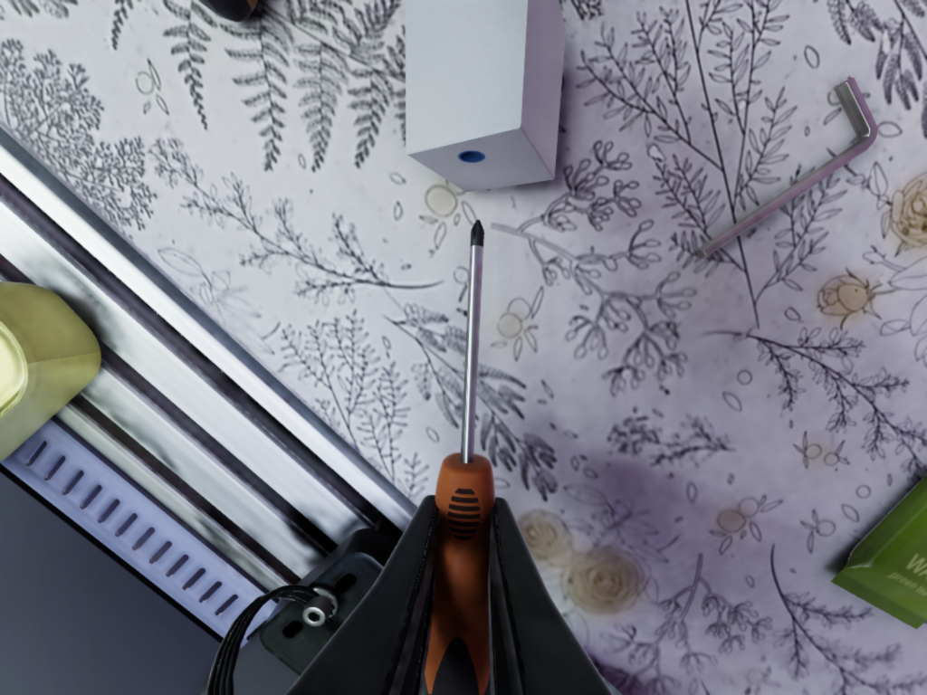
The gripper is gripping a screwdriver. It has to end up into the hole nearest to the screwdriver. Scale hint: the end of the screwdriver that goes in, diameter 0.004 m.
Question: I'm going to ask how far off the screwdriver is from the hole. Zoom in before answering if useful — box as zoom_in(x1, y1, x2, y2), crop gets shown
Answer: zoom_in(340, 50, 590, 300)
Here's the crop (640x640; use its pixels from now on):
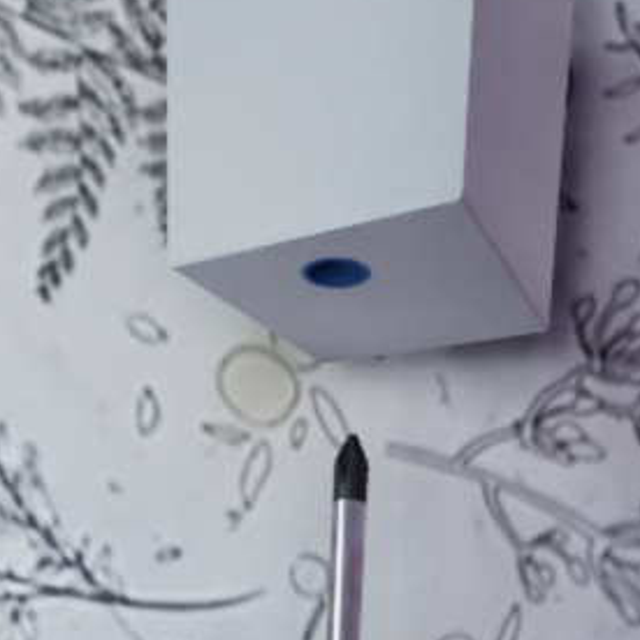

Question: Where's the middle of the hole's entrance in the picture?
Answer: [336, 273]

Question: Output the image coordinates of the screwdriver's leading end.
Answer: [352, 435]

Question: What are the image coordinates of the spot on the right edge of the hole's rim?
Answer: [364, 274]

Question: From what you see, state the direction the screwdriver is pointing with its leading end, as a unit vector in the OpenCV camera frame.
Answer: [0.05, -1.00, -0.06]

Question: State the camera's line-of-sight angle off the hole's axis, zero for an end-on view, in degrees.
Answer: 68 degrees

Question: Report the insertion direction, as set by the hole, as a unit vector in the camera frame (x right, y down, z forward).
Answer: [0.03, -0.98, -0.18]

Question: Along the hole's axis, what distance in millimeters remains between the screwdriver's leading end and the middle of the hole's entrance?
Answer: 18.5 mm

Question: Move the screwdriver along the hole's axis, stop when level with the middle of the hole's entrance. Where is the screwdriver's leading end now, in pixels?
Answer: [359, 256]

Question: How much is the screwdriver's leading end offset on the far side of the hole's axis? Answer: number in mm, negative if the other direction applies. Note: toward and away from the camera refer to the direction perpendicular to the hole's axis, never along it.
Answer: -4.2

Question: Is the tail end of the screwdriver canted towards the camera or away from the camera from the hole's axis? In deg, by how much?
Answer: towards, 7 degrees

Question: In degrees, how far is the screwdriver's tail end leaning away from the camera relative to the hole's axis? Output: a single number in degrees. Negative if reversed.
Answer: -7

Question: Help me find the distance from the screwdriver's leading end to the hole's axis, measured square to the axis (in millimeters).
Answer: 4.9 mm
